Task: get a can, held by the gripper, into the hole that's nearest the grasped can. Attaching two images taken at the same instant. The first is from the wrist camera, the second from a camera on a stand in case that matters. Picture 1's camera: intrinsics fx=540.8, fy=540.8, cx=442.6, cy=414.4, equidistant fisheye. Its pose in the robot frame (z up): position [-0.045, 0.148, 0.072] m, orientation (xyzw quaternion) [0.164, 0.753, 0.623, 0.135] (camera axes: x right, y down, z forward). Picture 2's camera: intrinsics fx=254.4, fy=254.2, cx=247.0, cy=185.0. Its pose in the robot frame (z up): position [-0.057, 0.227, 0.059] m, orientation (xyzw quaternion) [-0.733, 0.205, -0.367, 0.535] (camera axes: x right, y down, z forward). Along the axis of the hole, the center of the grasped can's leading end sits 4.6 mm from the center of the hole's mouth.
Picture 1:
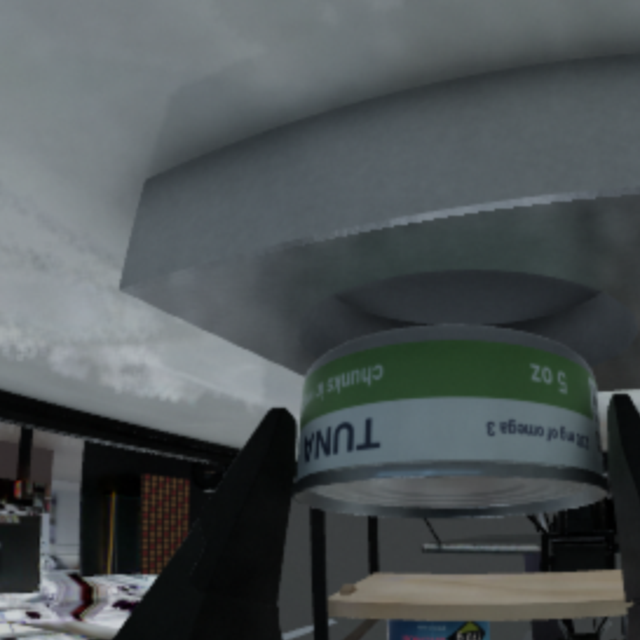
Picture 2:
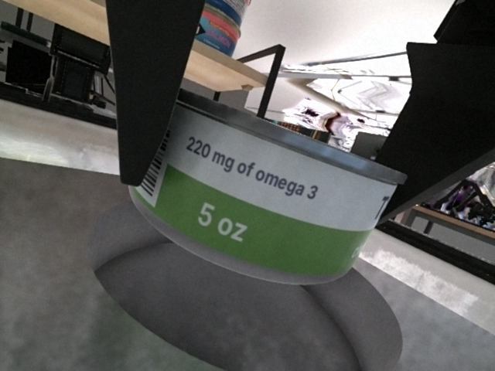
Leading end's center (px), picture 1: (449, 382)
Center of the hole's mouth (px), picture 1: (467, 344)
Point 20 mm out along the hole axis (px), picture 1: (468, 422)
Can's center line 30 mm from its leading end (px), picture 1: (450, 485)
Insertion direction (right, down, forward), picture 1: [0.00, -0.98, 0.19]
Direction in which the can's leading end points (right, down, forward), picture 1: [-0.01, -0.96, 0.29]
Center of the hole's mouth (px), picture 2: (249, 250)
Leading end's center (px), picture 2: (242, 213)
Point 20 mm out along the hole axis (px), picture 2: (271, 189)
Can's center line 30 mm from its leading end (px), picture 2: (271, 139)
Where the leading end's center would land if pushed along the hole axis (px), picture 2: (238, 224)
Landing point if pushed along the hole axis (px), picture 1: (449, 367)
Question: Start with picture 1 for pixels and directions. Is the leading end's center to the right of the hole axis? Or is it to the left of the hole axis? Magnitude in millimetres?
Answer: Left, 4.9 mm
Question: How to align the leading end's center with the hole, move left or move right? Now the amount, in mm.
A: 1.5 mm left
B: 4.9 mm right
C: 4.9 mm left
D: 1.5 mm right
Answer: B
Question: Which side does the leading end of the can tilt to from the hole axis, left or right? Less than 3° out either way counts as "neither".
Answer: neither
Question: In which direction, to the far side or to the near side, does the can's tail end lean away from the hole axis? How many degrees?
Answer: Near side, 6°
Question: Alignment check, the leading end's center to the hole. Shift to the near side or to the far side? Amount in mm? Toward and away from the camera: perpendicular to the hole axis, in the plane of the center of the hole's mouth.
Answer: Near side, 21.0 mm
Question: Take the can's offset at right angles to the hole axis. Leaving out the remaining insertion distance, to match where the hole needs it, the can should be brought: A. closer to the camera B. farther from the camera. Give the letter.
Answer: A
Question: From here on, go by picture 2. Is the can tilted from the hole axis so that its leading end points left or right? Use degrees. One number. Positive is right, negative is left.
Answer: -2
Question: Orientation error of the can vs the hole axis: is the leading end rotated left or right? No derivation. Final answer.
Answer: Left
